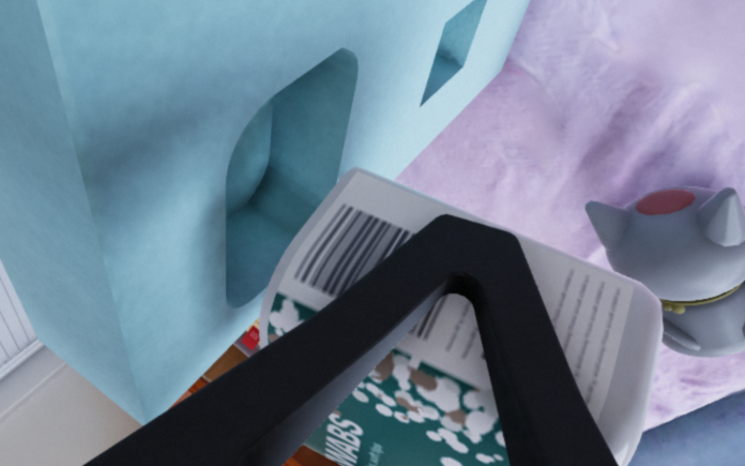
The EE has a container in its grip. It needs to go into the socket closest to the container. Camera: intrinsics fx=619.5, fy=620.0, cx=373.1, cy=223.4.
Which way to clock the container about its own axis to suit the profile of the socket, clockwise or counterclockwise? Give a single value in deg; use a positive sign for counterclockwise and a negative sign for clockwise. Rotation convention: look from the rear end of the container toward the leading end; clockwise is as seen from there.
-1
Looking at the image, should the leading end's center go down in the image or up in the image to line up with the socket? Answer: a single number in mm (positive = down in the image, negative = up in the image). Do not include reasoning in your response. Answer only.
-17.7
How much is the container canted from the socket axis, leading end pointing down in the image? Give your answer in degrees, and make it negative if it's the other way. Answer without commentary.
9
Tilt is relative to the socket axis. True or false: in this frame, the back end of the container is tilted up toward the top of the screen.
True
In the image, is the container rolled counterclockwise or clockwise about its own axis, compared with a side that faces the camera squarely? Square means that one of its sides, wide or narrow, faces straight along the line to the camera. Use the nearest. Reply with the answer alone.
Clockwise
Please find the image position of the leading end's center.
(314, 304)
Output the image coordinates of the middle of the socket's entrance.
(290, 190)
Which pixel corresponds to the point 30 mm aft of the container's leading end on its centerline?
(441, 365)
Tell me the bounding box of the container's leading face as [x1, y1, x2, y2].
[259, 166, 363, 425]
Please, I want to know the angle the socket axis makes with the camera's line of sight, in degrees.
68 deg
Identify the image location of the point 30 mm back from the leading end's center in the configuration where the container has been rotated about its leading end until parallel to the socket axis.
(430, 385)
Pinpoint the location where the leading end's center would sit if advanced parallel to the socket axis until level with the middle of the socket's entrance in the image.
(250, 259)
